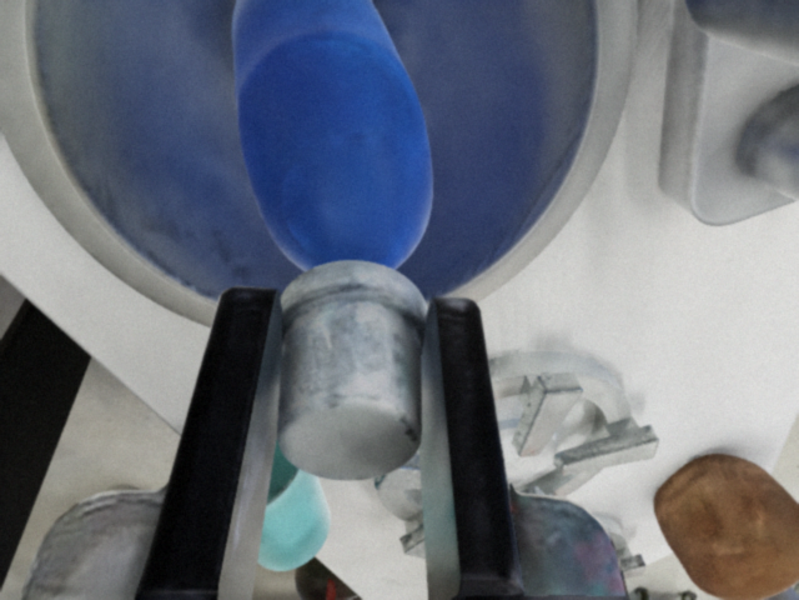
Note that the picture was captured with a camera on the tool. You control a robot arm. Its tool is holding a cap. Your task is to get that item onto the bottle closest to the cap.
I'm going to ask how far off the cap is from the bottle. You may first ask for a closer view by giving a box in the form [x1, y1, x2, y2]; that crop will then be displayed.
[220, 100, 590, 470]
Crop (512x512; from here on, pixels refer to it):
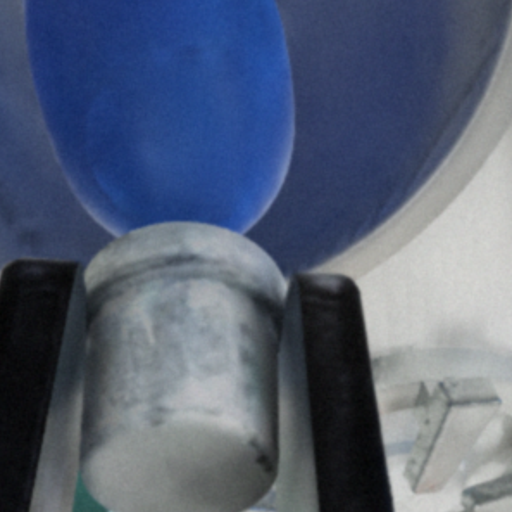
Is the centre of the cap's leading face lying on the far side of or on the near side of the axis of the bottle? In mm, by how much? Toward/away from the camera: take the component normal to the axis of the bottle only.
2.8 mm to the far side
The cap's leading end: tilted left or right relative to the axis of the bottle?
right
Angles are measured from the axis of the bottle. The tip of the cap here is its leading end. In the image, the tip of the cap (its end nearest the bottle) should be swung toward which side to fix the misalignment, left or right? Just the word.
left
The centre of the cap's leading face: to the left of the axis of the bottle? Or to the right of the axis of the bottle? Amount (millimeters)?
3.5 mm left
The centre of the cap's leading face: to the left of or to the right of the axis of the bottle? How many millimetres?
3.5 mm left
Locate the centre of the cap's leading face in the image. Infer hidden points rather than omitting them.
[184, 304]
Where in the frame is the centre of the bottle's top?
[188, 188]
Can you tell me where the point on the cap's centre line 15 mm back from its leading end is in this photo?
[182, 400]
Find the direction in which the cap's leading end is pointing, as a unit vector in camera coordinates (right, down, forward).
[-0.05, -0.65, 0.76]
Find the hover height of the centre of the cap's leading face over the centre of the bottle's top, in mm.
20.9
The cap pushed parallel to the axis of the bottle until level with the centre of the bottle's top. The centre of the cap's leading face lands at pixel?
[167, 208]
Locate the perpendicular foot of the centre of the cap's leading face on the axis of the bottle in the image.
[209, 281]
